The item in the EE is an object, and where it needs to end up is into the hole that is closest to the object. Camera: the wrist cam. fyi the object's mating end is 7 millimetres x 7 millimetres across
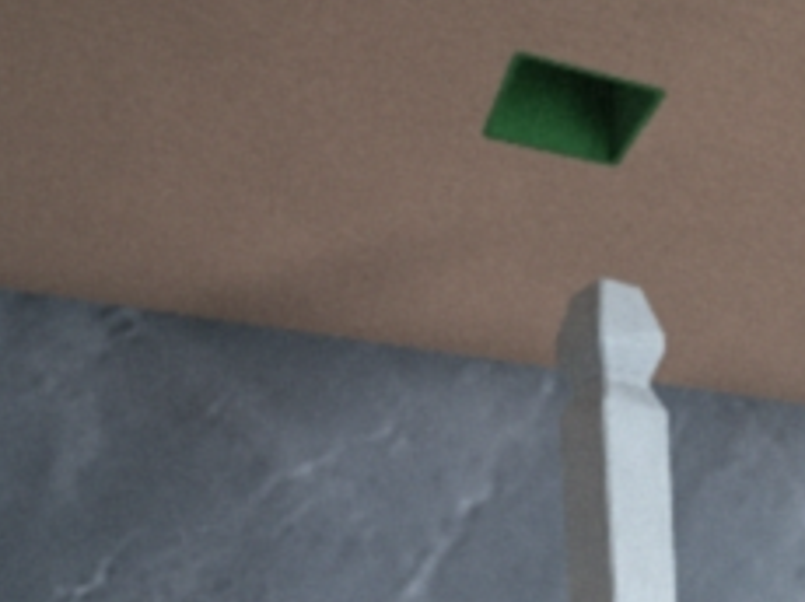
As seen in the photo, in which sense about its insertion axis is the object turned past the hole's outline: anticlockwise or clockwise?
clockwise
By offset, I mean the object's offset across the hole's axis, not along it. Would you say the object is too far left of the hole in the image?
No
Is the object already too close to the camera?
No
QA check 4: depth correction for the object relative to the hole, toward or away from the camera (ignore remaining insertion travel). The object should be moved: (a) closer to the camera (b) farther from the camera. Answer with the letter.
a
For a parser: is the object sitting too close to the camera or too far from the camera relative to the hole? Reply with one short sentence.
It is too far from the camera.
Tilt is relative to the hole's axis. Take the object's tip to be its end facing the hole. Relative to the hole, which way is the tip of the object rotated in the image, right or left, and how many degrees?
Left, 4 degrees
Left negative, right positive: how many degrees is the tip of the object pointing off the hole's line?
-4°
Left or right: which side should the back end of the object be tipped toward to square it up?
Left
